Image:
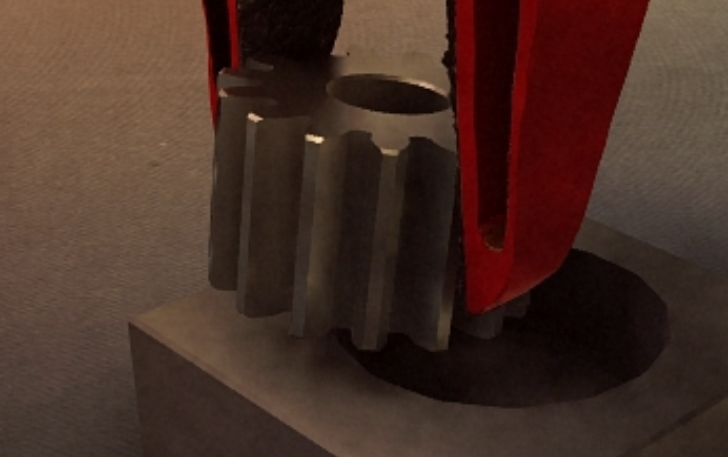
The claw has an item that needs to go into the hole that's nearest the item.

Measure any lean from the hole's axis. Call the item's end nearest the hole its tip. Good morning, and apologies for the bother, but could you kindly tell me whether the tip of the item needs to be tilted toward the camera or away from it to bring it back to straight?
Away
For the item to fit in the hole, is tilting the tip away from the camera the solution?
Yes
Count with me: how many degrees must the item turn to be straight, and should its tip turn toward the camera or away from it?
4 degrees, away from the camera.
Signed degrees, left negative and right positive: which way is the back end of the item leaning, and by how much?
+6°
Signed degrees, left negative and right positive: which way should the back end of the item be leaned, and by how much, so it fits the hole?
-6°
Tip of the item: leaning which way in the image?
Left
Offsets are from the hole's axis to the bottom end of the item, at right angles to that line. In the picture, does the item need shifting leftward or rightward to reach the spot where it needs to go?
It needs shifting rightward.
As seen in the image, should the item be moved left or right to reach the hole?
Right
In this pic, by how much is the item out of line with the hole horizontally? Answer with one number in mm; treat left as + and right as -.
+17.5 mm
